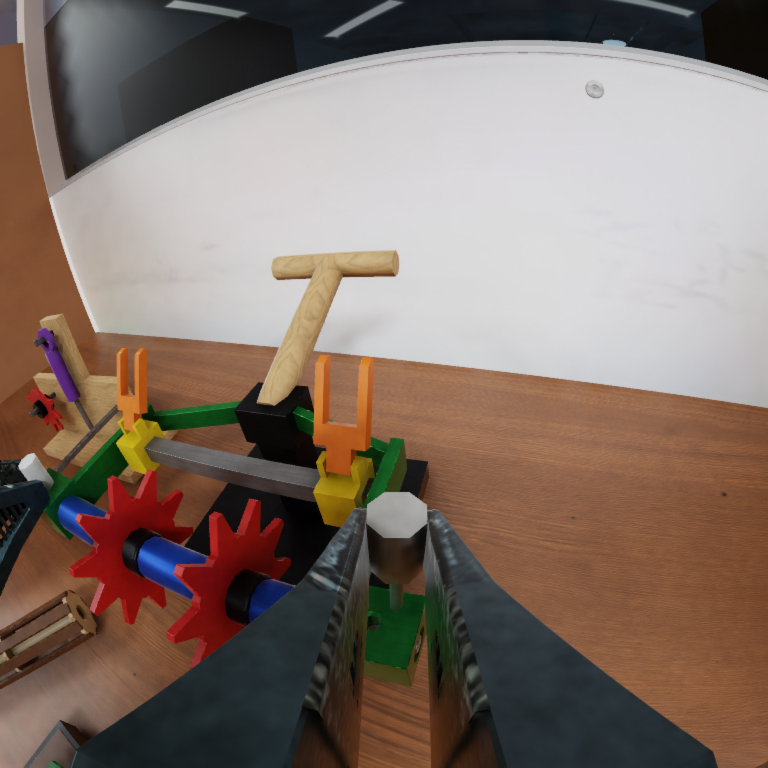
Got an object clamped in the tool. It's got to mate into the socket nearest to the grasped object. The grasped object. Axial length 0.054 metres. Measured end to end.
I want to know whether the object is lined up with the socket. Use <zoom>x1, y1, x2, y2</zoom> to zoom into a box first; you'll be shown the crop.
<zoom>350, 560, 460, 670</zoom>
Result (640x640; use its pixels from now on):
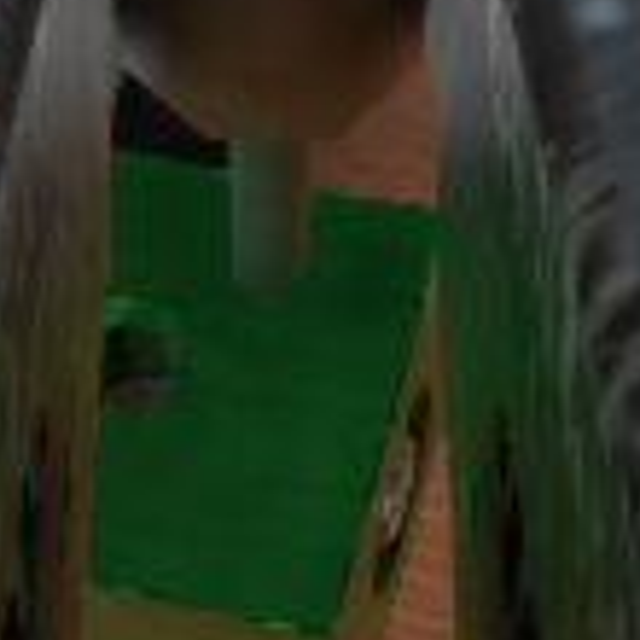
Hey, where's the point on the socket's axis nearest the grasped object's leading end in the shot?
(117, 346)
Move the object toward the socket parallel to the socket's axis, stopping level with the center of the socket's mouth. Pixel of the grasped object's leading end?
(273, 304)
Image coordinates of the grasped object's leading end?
(270, 289)
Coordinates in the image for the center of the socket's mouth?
(122, 360)
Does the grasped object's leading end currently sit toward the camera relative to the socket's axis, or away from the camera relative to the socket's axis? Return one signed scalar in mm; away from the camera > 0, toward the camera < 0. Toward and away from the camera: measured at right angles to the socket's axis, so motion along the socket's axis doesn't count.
1.0
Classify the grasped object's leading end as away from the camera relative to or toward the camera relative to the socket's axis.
away
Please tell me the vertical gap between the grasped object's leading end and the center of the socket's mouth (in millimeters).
2.3 mm
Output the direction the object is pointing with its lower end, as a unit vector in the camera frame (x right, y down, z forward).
[0.02, 0.84, 0.55]
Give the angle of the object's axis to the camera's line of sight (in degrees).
24 deg
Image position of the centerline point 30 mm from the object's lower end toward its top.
(271, 35)
